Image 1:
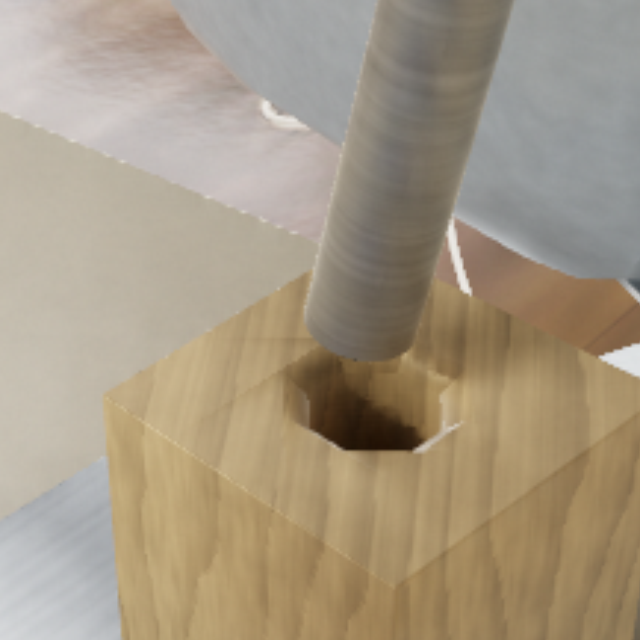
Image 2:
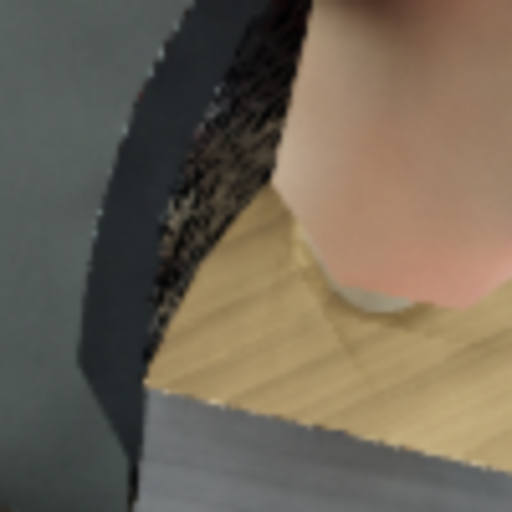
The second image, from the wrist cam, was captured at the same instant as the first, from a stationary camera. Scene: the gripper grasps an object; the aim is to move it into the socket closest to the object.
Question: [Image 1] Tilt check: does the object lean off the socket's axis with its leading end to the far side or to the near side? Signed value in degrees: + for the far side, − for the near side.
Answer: 4
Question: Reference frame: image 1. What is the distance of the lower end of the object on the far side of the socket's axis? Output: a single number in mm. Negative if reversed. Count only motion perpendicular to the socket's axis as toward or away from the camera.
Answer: 1.4
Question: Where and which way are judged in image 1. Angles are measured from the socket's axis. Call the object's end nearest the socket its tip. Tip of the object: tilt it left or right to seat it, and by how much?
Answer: Right by 10°
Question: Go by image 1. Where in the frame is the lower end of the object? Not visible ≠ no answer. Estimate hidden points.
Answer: (358, 329)
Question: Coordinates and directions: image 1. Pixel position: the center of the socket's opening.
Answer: (375, 392)
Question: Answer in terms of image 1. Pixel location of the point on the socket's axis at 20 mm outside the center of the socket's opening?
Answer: (382, 172)
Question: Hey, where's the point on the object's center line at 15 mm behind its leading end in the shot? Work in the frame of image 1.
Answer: (399, 172)
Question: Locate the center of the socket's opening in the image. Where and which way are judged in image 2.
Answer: (383, 224)
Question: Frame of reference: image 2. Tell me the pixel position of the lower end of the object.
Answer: (382, 252)
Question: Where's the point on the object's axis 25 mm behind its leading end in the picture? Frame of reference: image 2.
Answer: (409, 192)
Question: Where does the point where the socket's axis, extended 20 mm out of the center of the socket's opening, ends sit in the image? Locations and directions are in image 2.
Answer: (412, 231)
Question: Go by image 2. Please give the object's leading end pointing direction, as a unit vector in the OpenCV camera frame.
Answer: [-0.08, 0.37, 0.93]
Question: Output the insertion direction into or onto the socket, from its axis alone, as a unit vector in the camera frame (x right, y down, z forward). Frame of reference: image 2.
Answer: [-0.11, 0.19, 0.98]
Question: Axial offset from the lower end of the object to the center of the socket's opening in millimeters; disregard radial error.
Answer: 5.0 mm
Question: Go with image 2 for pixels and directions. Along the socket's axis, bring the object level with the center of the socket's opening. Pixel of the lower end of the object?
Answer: (375, 250)
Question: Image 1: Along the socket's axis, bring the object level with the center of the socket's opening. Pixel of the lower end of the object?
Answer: (357, 380)
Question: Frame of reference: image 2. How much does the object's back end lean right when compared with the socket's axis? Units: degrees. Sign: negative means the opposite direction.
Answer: -1
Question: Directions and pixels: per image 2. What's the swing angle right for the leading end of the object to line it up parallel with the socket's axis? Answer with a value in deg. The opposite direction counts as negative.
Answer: -1
